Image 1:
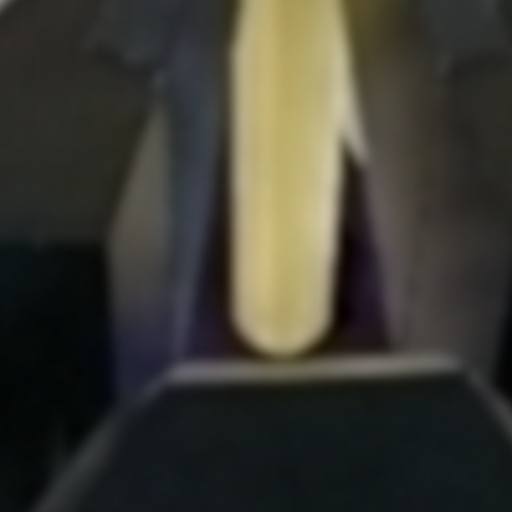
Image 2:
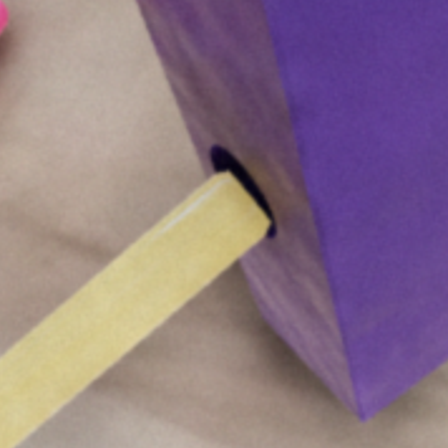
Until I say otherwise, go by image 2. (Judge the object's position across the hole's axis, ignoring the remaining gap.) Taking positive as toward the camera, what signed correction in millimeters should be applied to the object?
-6 mm
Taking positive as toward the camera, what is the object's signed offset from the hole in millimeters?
+6 mm
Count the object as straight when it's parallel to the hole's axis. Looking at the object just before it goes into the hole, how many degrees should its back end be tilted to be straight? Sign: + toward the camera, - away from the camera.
+14°
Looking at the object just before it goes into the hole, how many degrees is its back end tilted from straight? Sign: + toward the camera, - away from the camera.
-14°
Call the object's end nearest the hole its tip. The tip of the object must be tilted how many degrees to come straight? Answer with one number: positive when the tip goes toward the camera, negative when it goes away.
-14°
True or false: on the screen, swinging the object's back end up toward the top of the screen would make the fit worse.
False
